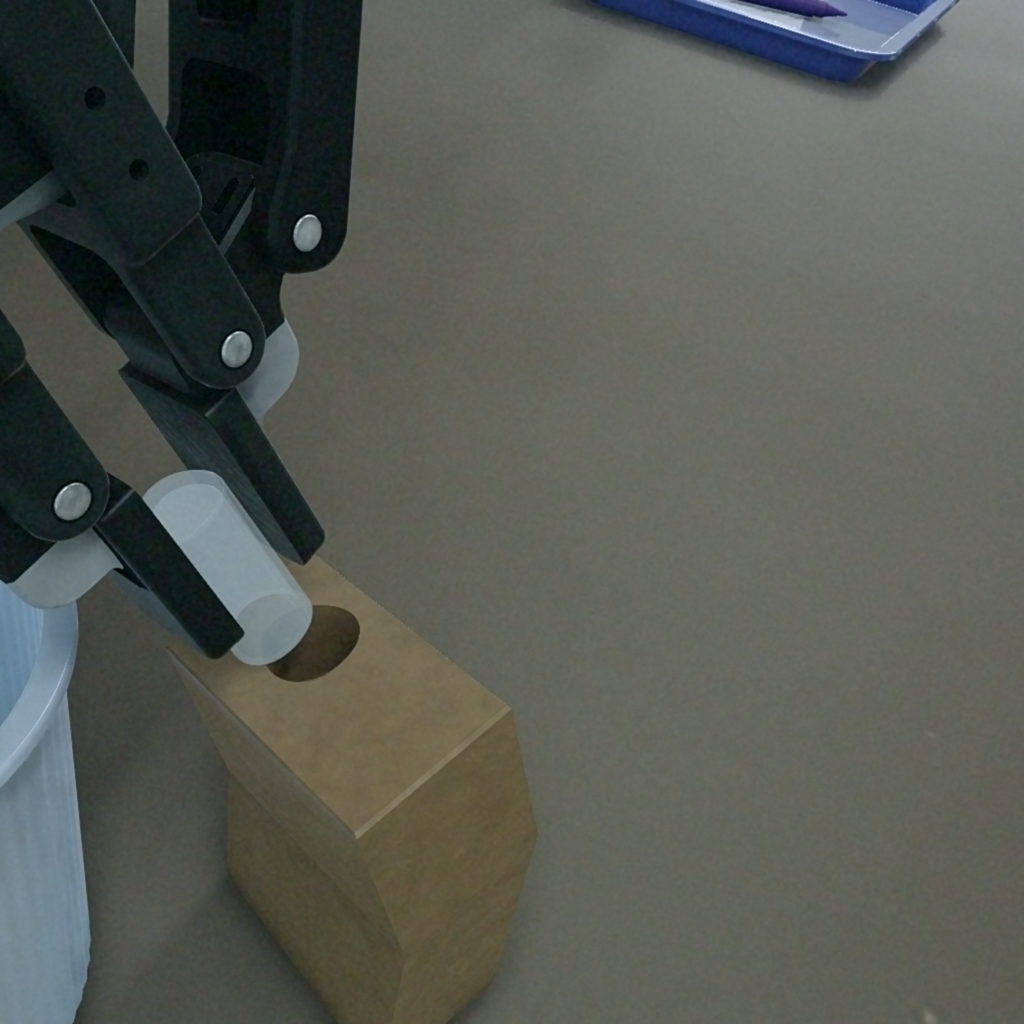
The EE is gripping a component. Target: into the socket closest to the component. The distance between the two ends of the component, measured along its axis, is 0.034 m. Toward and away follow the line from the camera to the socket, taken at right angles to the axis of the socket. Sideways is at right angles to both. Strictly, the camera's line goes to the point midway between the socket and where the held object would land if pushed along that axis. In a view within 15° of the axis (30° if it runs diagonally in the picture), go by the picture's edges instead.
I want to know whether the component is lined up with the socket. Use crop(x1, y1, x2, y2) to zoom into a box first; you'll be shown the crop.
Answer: crop(90, 430, 450, 790)
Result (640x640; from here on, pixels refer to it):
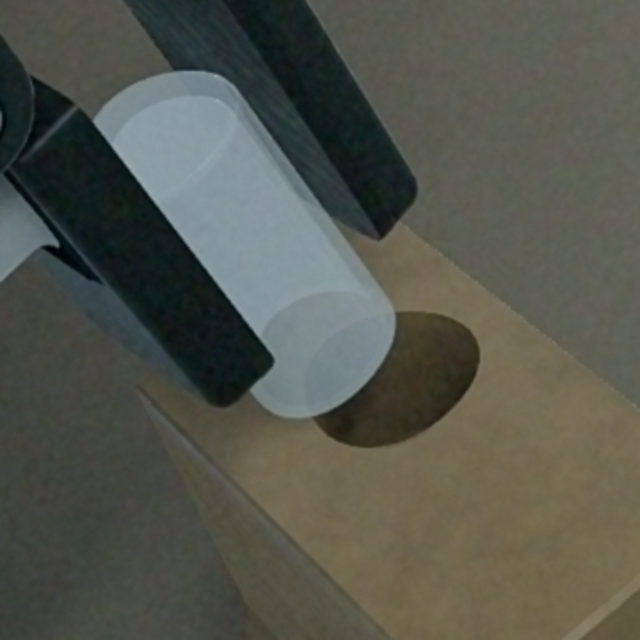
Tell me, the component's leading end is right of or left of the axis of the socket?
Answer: left
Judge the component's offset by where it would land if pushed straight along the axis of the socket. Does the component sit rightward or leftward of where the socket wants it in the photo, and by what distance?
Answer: Leftward, 5.4 mm
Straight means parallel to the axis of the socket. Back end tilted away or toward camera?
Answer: toward
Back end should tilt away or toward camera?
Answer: away
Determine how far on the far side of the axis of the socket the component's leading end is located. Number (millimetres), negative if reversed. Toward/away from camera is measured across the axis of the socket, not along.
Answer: +3.8
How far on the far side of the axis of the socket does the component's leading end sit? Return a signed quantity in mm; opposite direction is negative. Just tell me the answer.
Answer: +3.8
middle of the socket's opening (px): (390,375)
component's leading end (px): (318,346)
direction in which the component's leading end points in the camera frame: [0.24, 0.61, 0.76]
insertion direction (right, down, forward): [0.13, 0.73, 0.67]
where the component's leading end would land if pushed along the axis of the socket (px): (328,370)
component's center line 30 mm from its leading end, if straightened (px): (225,119)
